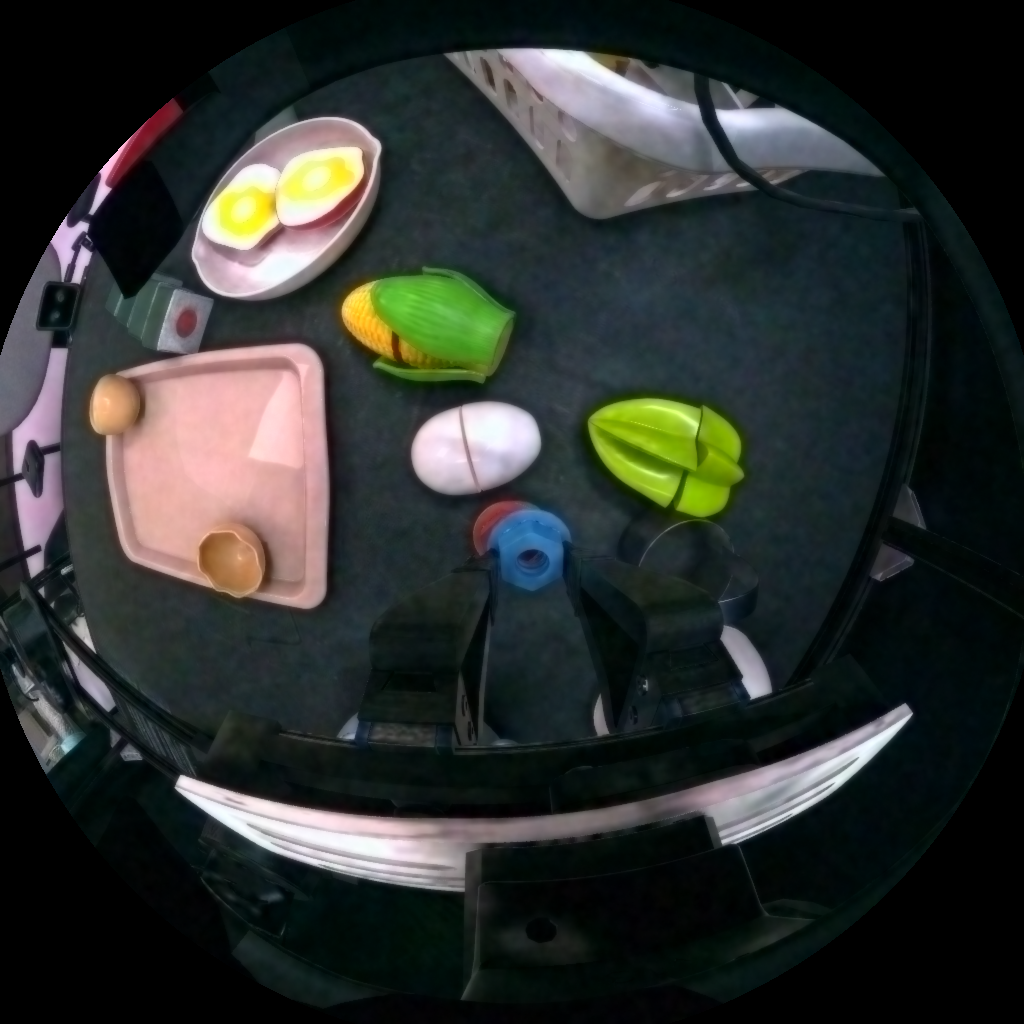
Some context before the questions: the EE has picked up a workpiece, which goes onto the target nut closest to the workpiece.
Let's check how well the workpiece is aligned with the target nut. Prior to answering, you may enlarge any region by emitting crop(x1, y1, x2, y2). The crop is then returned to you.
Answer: crop(440, 450, 610, 620)
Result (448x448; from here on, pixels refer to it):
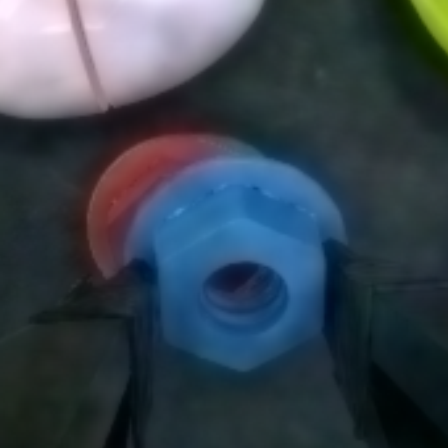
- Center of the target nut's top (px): (184, 250)
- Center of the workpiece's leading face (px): (235, 252)
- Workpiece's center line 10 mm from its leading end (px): (241, 288)
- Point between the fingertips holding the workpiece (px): (236, 275)
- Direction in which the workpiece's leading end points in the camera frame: [-0.04, -0.44, 0.89]
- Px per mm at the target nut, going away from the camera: 5.6
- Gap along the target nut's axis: 13 mm
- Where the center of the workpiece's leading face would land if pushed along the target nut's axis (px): (230, 224)

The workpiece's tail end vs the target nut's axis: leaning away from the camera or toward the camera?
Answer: Away

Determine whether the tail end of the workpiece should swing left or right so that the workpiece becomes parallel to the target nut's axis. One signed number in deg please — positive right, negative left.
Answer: 0

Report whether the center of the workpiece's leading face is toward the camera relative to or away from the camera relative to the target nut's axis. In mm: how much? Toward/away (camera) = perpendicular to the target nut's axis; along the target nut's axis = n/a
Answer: Toward, 4 mm

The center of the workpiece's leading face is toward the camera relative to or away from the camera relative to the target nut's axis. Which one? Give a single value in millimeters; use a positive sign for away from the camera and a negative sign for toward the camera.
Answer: -4
